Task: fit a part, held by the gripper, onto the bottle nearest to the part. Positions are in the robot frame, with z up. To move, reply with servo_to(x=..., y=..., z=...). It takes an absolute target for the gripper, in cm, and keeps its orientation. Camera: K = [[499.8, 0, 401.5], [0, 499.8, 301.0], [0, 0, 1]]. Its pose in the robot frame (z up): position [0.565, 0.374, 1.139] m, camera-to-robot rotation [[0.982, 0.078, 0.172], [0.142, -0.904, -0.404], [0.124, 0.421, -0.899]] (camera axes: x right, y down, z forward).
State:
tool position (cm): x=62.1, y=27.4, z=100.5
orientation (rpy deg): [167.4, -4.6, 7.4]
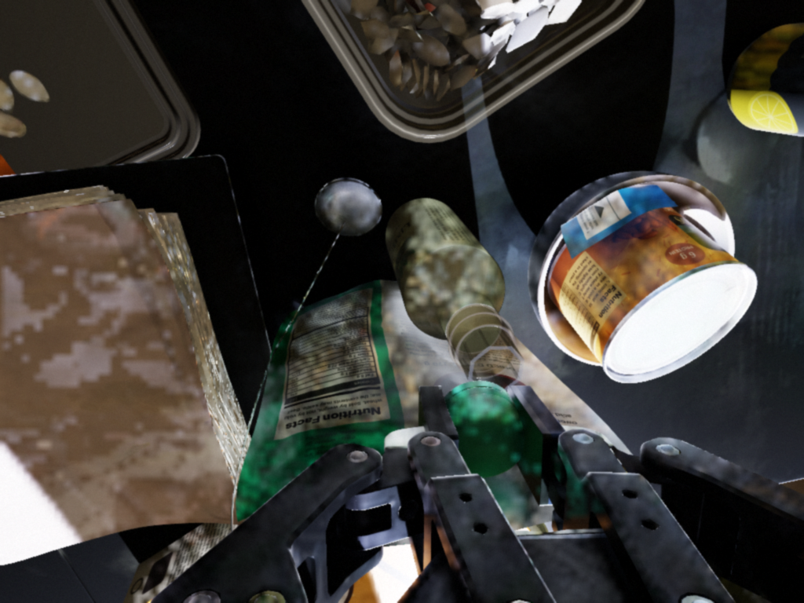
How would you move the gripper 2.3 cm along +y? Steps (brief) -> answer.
Now at x=62.1, y=27.4, z=100.5
Move by x=0.0, y=2.3, z=0.0
x: 62.1 + 0.0 = 62.1
y: 27.4 + 2.3 = 29.7
z: 100.5 + 0.0 = 100.5
Answer: servo_to(x=62.1, y=29.7, z=100.5)
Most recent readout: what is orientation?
[167.4, -4.6, 7.4]
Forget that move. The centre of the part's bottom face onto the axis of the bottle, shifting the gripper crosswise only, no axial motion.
servo_to(x=63.0, y=28.3, z=100.5)
